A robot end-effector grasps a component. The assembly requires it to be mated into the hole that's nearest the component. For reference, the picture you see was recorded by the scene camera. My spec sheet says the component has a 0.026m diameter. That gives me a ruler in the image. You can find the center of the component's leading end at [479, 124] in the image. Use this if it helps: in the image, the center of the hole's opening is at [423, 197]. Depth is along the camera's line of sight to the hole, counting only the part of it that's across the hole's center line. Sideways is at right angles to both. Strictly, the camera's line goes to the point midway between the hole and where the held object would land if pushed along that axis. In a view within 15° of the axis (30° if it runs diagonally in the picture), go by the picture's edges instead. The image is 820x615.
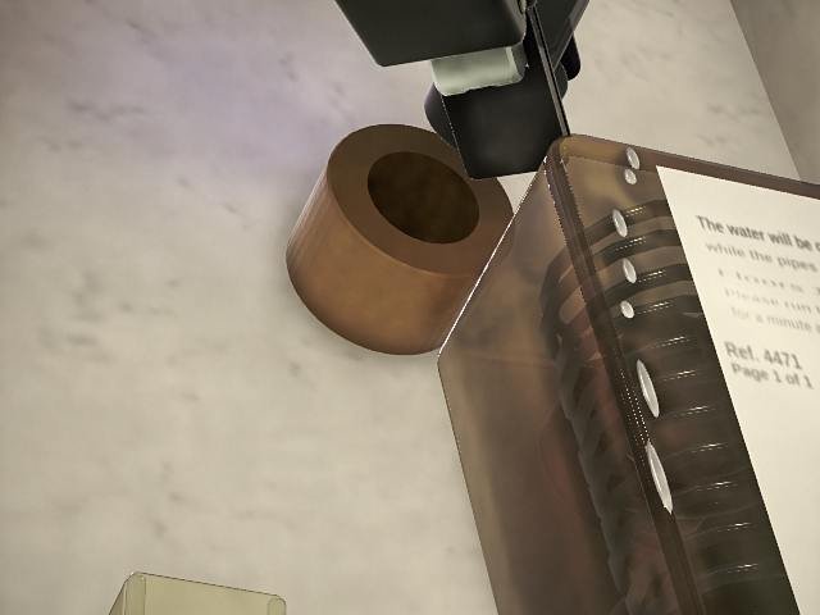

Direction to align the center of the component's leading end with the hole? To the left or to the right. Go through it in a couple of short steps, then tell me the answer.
Leading end at [479, 124], hole at [423, 197]
Gap along the axis ≈ 24.1 mm
Pushed straight in, it lands at [436, 200]
Its miss has a component of 12.8 px to the right
Scale that way ≈ 4.59 px/mm
Offset = 12.8 / 4.59 = 2.8 mm
Final answer: left
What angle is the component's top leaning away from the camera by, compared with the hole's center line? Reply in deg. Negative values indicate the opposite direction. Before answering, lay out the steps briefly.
If it were straight, the component would be seen about 52° from end-on
It's seen about 57° from end-on
Its top leans 57 - 52 = 5° further from the camera, so its leading end points nearer to the camera
Final answer: +5
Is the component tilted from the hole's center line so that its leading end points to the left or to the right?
right
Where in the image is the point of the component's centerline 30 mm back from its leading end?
[536, 11]
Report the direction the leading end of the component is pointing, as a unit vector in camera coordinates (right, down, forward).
[-0.35, 0.69, 0.63]
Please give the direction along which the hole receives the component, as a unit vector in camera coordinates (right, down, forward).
[-0.37, 0.62, 0.70]
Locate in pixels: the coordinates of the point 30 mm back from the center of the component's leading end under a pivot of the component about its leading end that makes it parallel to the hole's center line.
[539, 20]
